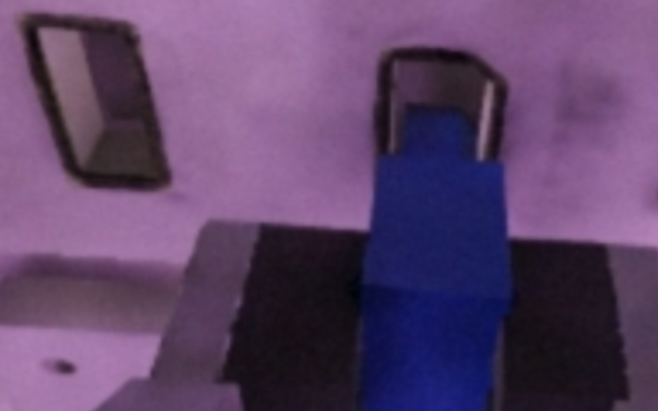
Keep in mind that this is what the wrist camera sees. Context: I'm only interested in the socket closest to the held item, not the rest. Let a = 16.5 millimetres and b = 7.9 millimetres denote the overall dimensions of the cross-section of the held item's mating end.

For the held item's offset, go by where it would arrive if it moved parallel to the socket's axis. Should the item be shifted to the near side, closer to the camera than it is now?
Yes
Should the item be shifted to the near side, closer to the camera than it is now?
Yes
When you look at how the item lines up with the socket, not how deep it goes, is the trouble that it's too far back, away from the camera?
Yes
